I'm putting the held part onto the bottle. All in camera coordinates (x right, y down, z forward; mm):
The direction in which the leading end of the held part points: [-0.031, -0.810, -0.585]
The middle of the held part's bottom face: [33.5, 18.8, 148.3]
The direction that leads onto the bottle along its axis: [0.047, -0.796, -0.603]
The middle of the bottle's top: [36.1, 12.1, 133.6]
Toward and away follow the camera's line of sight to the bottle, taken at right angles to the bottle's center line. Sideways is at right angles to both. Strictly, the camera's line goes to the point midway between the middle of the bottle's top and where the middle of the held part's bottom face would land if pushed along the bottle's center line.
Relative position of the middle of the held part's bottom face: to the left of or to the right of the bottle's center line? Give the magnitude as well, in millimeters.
Left, 5 mm
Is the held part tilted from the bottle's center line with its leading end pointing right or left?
Left
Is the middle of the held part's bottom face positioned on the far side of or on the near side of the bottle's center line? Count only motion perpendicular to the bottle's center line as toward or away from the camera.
Far side
